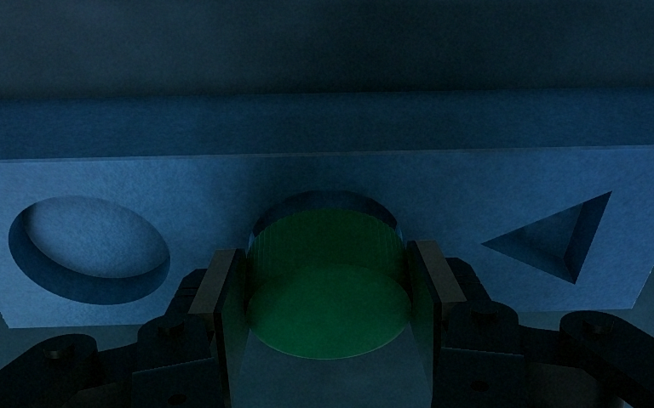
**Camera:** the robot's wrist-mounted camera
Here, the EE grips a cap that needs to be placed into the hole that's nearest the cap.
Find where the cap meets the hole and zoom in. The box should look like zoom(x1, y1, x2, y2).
zoom(130, 78, 460, 408)
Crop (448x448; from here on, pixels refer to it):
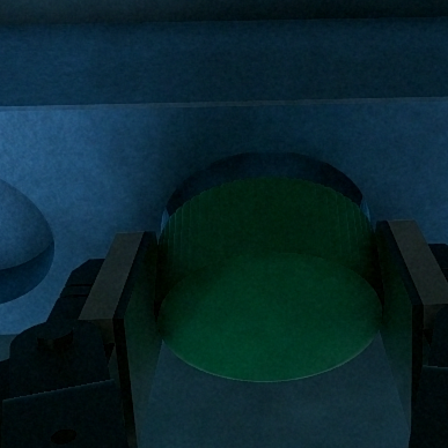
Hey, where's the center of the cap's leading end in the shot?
(267, 251)
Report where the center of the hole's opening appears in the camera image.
(266, 231)
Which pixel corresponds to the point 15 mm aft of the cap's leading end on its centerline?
(270, 316)
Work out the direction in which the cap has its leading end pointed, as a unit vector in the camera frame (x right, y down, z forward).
[-0.04, -0.71, 0.70]
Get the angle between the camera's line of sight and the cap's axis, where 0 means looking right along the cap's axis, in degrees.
51°
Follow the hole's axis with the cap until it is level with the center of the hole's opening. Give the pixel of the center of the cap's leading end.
(265, 216)
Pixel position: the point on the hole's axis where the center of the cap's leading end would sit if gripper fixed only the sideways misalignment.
(268, 266)
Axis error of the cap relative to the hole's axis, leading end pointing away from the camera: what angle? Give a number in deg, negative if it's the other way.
-4
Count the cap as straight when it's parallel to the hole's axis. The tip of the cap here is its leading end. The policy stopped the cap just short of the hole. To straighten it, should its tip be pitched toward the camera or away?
Its tip should be pitched away from the camera.
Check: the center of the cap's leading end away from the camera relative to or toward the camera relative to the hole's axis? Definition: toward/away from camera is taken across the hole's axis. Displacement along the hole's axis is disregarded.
toward
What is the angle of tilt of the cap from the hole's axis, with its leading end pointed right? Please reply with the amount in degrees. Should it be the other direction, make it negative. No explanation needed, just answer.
0
